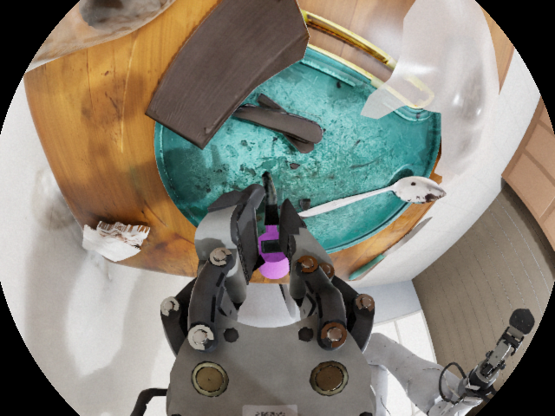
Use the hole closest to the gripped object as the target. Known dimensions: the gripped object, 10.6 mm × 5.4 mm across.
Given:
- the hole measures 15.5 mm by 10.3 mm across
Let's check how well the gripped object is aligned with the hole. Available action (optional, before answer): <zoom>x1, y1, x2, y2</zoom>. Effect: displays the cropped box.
<zoom>240, 160, 340, 260</zoom>
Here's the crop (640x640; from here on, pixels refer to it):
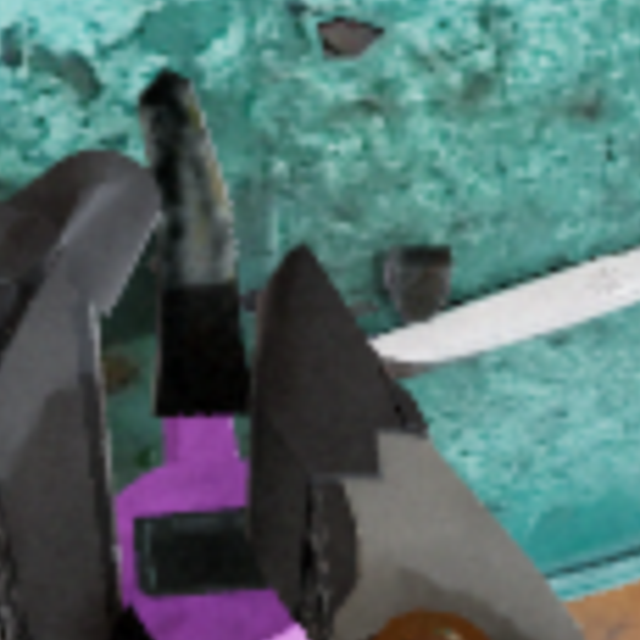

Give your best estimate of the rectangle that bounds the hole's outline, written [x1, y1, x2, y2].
[146, 512, 275, 589]

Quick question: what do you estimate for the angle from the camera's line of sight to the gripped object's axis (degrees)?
47

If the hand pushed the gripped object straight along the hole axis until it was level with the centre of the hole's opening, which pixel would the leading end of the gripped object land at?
[210, 550]

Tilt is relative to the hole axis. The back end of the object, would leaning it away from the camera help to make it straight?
No

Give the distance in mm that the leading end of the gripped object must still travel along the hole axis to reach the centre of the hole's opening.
28 mm

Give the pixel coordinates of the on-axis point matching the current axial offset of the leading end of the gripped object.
[202, 407]

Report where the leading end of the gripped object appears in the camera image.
[201, 406]

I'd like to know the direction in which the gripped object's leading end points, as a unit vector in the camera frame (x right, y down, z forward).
[0.05, 0.78, 0.62]

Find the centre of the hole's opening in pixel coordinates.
[211, 551]

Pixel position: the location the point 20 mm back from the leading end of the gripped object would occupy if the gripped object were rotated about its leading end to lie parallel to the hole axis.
[194, 271]

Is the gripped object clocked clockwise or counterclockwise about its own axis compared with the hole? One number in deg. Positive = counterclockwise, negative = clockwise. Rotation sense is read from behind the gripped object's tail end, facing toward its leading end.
-3

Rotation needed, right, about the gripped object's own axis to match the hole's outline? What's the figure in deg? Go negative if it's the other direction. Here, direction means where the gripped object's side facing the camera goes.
3
